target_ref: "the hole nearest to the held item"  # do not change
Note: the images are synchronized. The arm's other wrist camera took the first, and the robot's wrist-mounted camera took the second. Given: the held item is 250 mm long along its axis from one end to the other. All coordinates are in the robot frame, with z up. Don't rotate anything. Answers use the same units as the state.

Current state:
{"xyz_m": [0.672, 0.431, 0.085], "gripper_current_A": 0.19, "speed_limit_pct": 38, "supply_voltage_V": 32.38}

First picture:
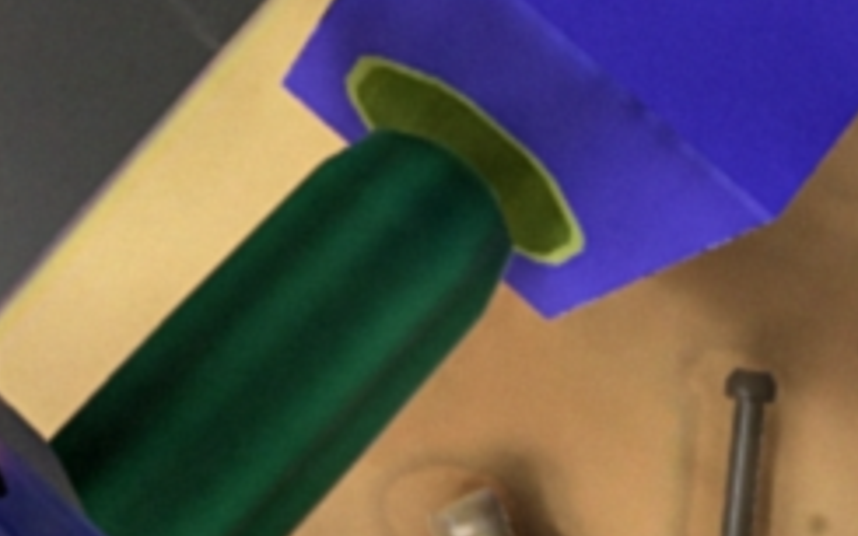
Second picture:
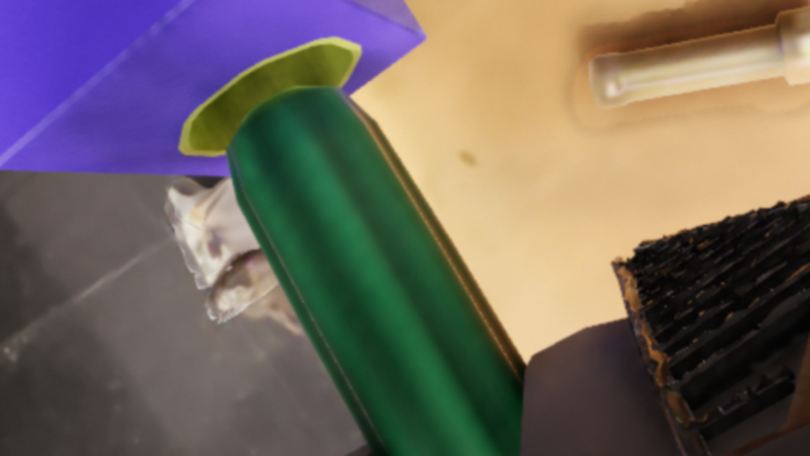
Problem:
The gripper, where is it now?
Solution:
[0.672, 0.431, 0.085]
